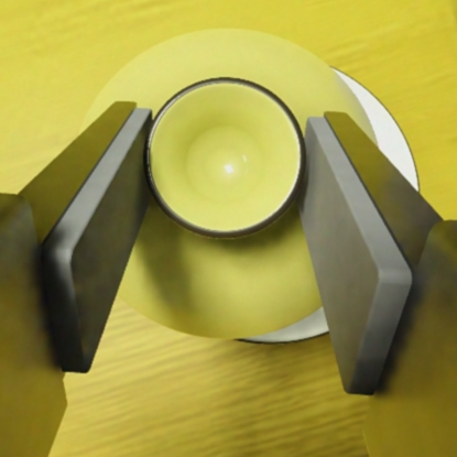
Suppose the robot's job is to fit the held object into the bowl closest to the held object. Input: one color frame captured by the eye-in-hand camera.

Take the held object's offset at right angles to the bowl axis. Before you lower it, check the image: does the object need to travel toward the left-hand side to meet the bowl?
No

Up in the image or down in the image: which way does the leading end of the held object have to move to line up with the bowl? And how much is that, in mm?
Up, 5 mm

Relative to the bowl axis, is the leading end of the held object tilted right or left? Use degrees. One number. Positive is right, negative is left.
0

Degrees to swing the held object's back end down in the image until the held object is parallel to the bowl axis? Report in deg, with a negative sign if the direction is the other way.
-9
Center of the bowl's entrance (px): (266, 187)
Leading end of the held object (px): (223, 180)
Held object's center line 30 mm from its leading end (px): (223, 158)
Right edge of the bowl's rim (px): (413, 185)
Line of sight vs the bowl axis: 16°
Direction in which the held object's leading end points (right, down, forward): [0.05, 0.07, 1.00]
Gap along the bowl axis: 25 mm
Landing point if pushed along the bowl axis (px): (224, 204)
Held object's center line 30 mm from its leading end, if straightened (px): (222, 133)
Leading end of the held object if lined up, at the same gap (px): (274, 160)
